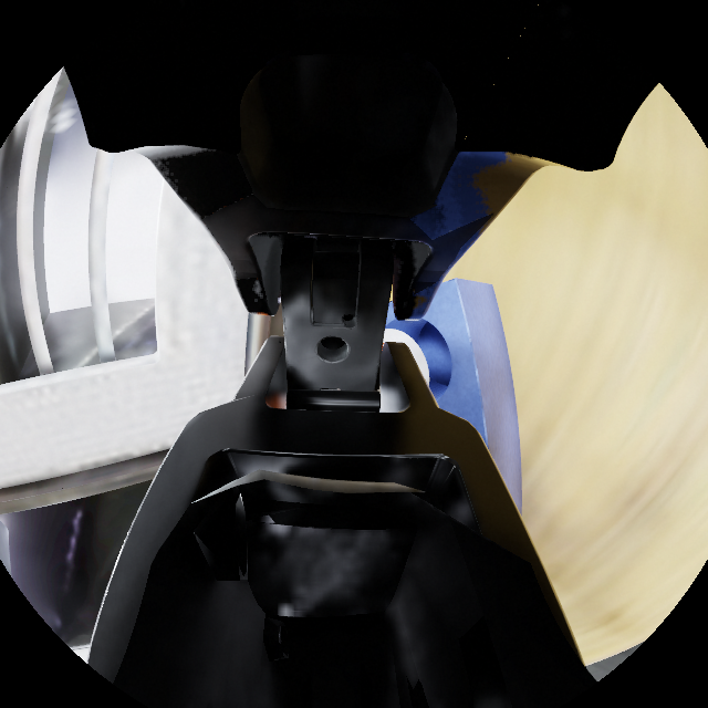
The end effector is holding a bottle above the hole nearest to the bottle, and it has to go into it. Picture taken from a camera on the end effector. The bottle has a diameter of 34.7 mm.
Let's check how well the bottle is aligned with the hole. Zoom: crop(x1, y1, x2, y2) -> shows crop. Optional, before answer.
crop(350, 280, 530, 460)
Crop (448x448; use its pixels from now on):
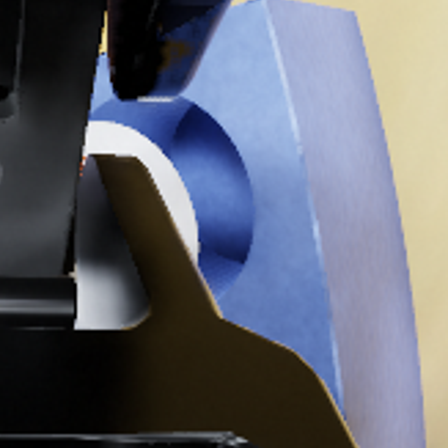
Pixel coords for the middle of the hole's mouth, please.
[150, 205]
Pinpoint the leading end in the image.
[110, 230]
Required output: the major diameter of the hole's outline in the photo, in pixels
231
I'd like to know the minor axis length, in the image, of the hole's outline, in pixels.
186
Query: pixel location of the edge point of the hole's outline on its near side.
[247, 172]
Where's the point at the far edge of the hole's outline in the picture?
[70, 232]
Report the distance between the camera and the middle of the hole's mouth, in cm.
11.8 cm
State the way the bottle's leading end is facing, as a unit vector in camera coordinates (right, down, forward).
[0.76, -0.16, 0.63]
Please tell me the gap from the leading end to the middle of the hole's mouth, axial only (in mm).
9.8
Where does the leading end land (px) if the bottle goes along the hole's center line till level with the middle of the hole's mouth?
[145, 218]
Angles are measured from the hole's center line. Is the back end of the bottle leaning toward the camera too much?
No
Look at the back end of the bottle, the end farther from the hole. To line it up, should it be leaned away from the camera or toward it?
Toward it
